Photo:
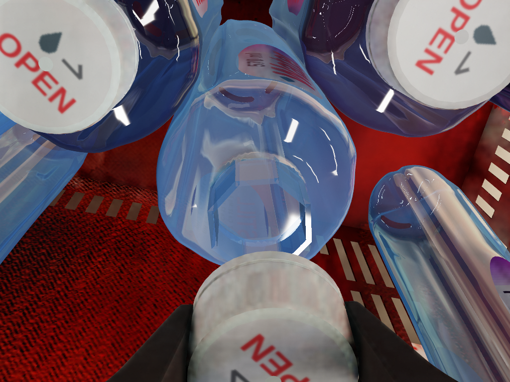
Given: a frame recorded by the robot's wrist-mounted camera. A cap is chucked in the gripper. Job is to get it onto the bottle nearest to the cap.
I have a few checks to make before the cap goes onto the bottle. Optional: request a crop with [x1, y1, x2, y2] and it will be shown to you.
[110, 82, 410, 382]
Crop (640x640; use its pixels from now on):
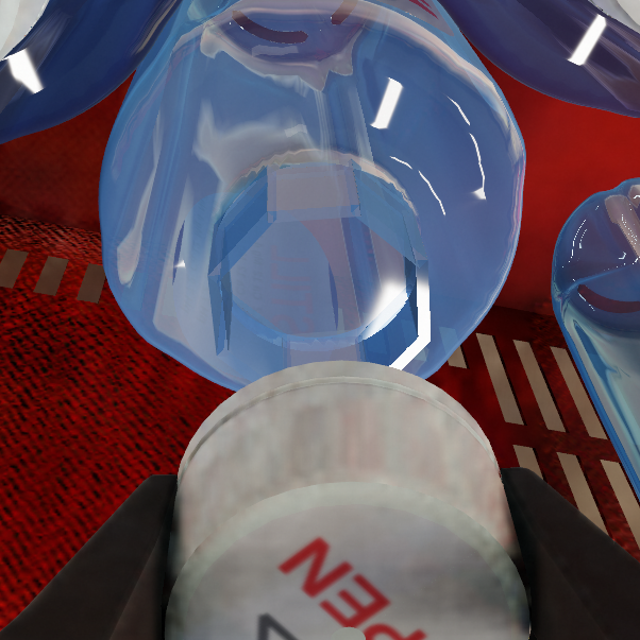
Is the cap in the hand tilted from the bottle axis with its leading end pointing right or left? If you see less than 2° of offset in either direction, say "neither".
neither
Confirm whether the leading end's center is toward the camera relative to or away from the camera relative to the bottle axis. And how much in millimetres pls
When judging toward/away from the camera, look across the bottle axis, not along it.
away, 10 mm
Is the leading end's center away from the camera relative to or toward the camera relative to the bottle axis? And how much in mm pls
away, 10 mm
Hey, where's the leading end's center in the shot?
(338,501)
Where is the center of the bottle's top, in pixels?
(320,308)
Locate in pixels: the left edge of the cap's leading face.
(175,514)
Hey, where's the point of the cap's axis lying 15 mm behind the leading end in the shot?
(345,604)
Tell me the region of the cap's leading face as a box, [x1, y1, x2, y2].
[175, 358, 500, 630]
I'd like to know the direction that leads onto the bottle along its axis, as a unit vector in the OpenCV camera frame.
[-0.03, -0.38, 0.92]
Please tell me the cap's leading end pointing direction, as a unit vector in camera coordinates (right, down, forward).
[-0.02, -0.38, 0.92]
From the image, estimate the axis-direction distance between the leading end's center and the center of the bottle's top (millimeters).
24 mm
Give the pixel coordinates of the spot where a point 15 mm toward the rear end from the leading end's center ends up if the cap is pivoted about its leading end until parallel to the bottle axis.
(347,604)
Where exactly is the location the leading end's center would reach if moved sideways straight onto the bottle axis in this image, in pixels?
(330,418)
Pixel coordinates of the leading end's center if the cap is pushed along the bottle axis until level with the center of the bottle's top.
(327,381)
